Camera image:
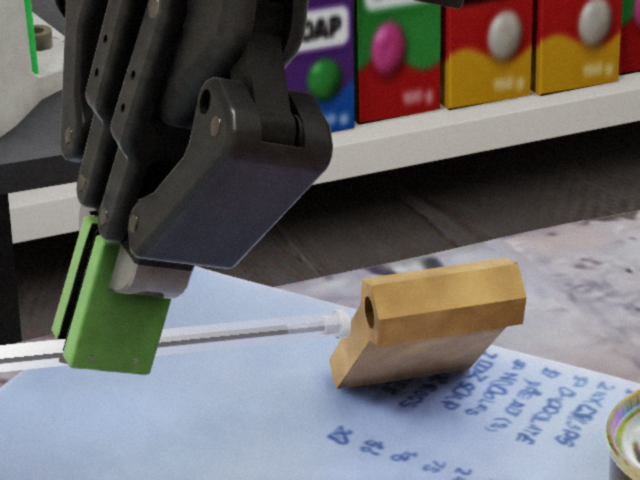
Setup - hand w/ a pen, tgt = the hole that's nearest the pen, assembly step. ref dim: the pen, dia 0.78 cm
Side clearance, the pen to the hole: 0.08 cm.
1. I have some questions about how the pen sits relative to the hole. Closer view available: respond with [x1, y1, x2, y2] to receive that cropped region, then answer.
[230, 250, 400, 420]
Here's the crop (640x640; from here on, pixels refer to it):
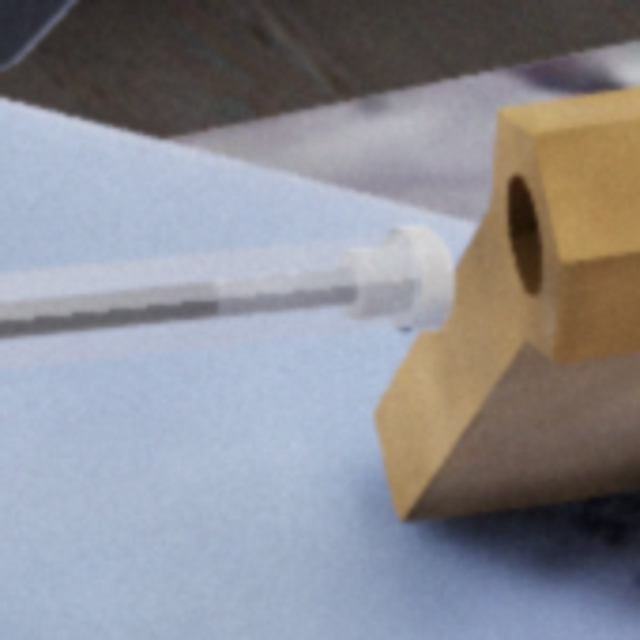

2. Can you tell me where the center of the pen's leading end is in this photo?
(437, 276)

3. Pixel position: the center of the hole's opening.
(524, 235)

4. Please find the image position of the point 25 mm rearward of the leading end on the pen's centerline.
(122, 309)

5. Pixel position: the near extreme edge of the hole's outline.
(540, 232)

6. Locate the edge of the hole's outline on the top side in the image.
(515, 171)

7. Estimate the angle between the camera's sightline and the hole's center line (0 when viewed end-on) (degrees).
76°

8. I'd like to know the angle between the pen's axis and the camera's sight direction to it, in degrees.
67°

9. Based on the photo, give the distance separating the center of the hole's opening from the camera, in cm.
58.9 cm

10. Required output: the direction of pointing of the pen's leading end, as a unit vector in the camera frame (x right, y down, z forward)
[0.92, -0.08, 0.38]

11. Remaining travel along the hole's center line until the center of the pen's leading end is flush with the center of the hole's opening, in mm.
8.4 mm

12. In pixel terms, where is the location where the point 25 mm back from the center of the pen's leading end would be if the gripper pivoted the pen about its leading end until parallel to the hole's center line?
(108, 326)

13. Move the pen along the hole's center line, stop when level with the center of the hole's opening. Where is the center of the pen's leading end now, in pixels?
(546, 260)

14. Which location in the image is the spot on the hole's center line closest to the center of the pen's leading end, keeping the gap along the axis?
(416, 251)

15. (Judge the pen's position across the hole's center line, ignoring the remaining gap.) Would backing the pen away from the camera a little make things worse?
No

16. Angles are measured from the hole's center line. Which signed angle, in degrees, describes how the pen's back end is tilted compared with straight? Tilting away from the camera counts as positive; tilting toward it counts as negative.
-10°

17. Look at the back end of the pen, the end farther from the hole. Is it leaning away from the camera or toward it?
Toward it

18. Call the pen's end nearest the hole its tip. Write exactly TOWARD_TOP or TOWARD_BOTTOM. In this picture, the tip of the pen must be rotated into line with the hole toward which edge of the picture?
TOWARD_TOP

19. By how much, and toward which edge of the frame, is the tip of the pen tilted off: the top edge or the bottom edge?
3° toward the bottom edge
